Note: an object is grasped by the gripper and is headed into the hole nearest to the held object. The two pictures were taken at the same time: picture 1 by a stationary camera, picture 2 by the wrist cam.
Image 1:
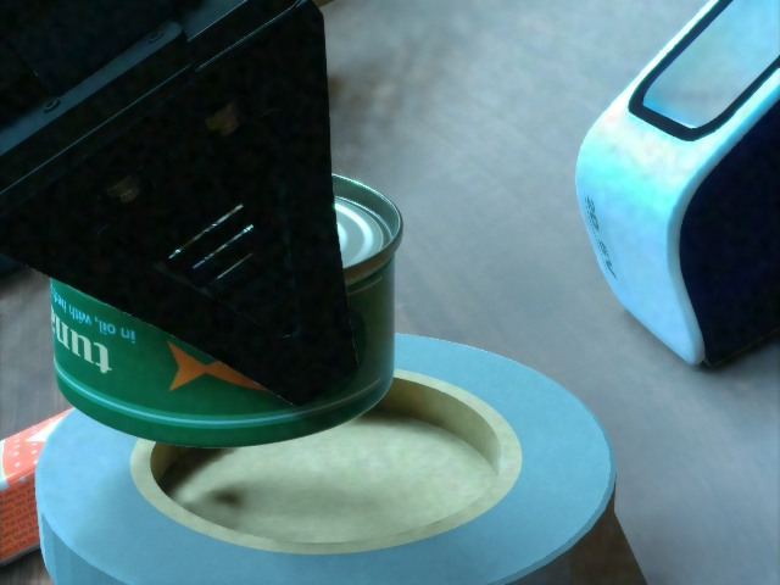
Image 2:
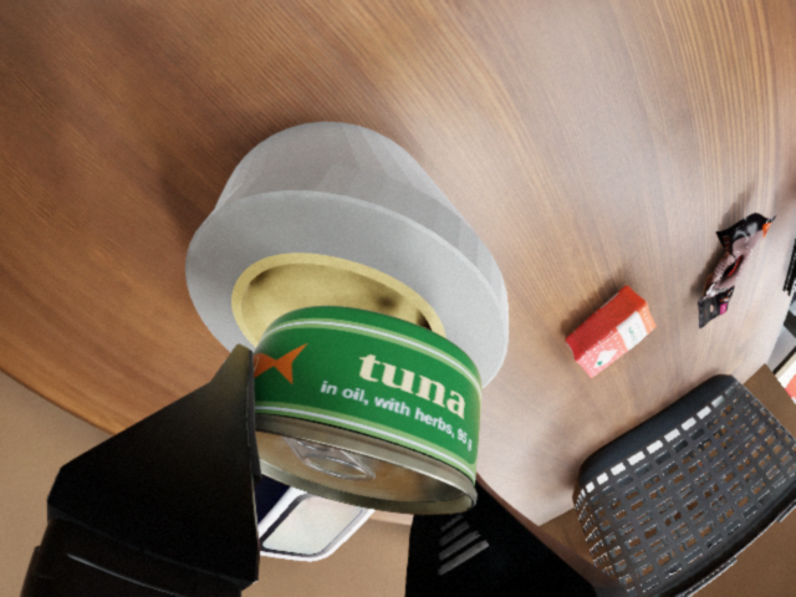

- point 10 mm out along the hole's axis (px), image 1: [326, 410]
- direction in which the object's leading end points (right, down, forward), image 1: [-0.02, 0.92, 0.39]
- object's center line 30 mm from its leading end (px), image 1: [224, 247]
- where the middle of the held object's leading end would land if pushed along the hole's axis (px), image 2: [381, 328]
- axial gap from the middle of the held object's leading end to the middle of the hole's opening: 19.5 mm
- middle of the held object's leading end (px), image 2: [368, 375]
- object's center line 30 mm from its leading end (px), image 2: [345, 463]
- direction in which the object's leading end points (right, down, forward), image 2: [0.19, -0.74, 0.64]
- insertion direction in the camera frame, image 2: [0.17, -0.73, 0.66]

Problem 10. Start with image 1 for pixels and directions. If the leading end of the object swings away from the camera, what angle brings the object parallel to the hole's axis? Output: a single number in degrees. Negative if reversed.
1
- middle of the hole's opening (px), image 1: [326, 450]

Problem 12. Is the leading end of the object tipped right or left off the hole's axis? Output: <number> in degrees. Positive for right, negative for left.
-1
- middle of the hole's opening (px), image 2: [334, 338]
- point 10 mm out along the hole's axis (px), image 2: [326, 360]
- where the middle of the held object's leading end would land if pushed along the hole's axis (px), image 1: [230, 452]

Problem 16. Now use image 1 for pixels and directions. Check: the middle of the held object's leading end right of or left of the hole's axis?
left

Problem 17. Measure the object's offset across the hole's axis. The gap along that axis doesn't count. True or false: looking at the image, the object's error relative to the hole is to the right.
False
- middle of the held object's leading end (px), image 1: [226, 374]
